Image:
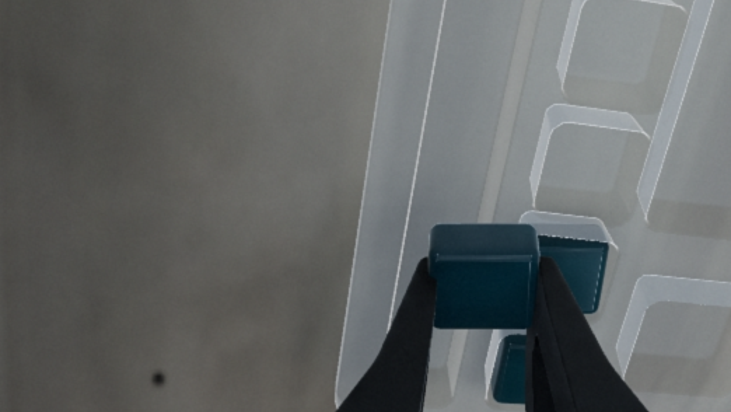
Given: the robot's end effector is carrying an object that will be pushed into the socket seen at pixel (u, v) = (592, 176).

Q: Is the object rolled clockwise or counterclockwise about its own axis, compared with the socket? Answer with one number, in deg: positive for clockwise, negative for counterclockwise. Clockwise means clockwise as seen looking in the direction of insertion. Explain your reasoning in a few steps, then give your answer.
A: Across its leading end, its midline runs from (431, 258) to (533, 258)
Matched to the socket, that would run from (431, 251) to (532, 265)
So it's rolled about 10° counterclockwise
Final answer: -10
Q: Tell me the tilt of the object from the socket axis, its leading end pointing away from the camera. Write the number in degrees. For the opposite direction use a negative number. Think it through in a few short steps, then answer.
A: If it were straight, the object would be seen about 36° from end-on
It's seen about 42° from end-on
Its tail end leans 42 - 36 = 6° away from the camera, so its leading end points toward the camera
Final answer: -6
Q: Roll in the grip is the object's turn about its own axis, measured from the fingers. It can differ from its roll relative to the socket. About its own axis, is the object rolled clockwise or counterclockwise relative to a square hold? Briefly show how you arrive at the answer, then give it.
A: Across its leading end, its midline runs from (431, 258) to (533, 258)
Square in the fingers, that would run from (431, 255) to (533, 262)
So it's rolled about 5° counterclockwise
Final answer: Counterclockwise
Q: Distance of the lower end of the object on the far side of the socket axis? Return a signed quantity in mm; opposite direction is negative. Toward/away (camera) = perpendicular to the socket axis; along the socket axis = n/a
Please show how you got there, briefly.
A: Leading end at (482, 258), socket at (592, 176)
Gap along the axis ≈ 15.2 mm
Pushed straight in, it lands at (475, 216)
Its miss has a component of 6.6 px away from the camera
Scale that way ≈ 3.99 px/mm
Offset = 6.6 / 3.99 = 1.7 mm
Final answer: 1.7
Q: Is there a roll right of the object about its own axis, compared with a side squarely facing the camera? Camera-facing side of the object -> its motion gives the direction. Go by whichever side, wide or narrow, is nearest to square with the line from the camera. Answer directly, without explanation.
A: Yes
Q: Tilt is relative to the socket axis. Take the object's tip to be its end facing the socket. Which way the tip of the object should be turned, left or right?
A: It should be turned to the left.
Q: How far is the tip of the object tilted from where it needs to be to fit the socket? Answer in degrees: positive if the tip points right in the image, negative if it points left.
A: +6°
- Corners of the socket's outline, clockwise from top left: (554, 121), (657, 135), (628, 228), (529, 217)
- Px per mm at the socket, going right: 4.7
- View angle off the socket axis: 33 degrees
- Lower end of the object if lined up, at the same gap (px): (609, 216)
